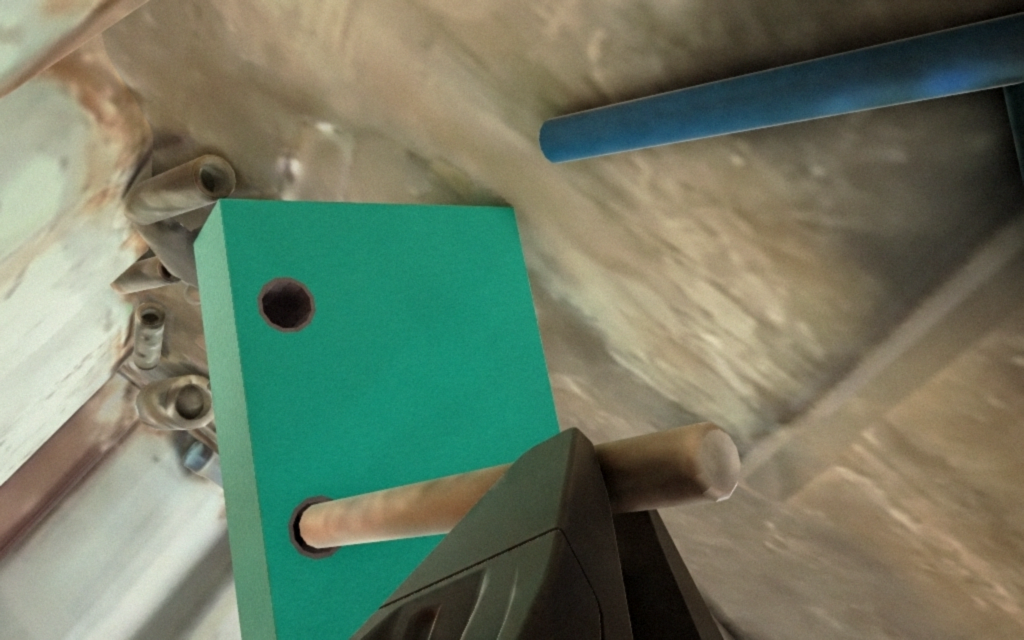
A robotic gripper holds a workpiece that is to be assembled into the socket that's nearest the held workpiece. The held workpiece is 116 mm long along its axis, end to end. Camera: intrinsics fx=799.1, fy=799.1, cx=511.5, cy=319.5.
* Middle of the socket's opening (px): (318, 527)
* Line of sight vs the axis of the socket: 19 degrees
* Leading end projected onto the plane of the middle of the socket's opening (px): (288, 531)

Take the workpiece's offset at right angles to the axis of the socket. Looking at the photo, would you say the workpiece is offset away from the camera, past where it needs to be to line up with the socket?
No

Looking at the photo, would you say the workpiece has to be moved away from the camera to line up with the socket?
Yes
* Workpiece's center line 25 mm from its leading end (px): (369, 517)
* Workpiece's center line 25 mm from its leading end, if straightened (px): (356, 518)
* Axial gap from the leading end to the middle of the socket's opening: 23 mm

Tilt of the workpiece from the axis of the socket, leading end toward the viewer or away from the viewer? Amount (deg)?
7 degrees toward
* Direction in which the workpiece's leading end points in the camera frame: [-0.61, 0.26, 0.74]
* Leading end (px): (317, 525)
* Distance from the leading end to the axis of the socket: 8 mm
